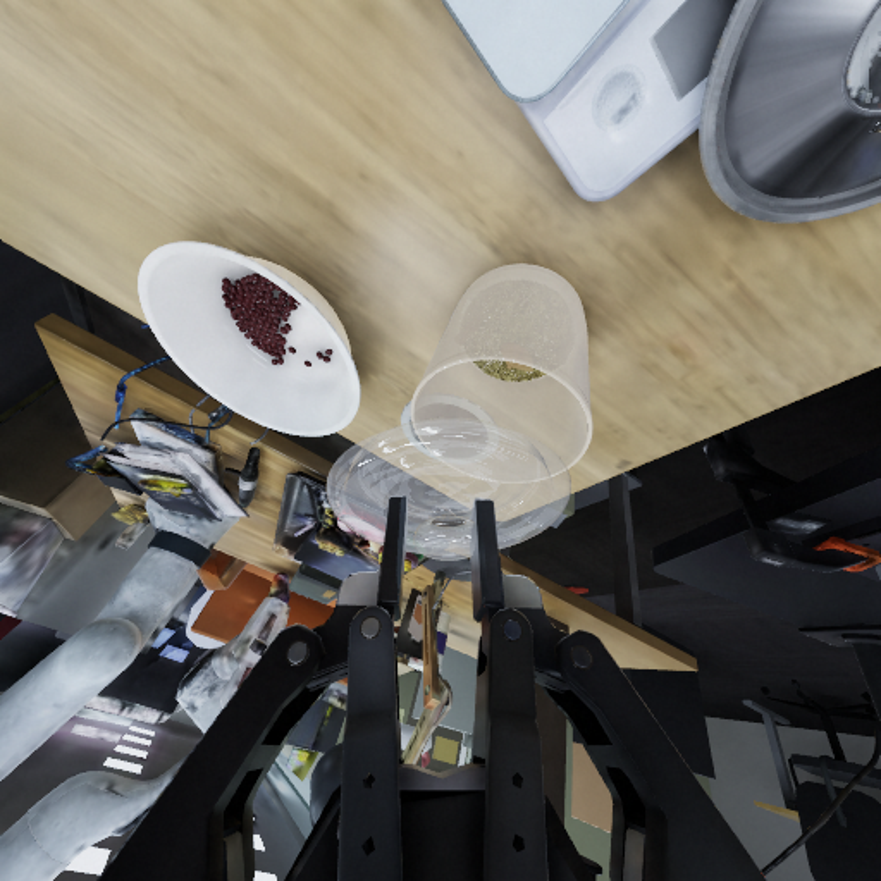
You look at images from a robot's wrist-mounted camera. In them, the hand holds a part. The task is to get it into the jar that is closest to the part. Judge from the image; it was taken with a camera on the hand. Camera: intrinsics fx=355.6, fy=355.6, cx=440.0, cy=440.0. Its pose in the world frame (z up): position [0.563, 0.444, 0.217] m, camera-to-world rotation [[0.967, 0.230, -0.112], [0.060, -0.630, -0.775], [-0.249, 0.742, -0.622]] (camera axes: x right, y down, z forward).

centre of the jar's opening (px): (495, 431)
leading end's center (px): (448, 479)
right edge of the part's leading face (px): (539, 483)
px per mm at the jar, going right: 2.0
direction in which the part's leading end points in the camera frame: [0.00, -0.77, 0.64]
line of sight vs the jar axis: 48 deg
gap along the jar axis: 40.1 mm
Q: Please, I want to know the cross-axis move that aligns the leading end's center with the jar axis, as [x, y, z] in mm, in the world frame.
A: [15.3, -9.3, 0.0]
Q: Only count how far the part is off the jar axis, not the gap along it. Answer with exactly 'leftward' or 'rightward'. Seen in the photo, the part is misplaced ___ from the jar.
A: leftward
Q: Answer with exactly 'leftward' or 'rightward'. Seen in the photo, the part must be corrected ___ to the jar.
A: rightward
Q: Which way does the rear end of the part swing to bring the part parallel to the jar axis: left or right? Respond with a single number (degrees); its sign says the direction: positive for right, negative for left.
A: -14
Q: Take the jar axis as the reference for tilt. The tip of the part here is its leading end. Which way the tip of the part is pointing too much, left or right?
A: It points too much to the left.
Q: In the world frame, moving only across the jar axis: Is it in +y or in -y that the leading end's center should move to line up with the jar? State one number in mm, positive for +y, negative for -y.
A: -9.3
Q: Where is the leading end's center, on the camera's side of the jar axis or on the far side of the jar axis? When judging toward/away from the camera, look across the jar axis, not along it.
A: camera's side
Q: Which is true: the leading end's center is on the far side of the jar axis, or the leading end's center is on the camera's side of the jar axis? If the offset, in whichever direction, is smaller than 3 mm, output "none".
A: camera's side
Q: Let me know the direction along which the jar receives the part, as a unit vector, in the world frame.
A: [0.00, 0.00, -1.00]
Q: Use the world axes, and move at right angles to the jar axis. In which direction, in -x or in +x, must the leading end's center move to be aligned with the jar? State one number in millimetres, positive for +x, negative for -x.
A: 15.3
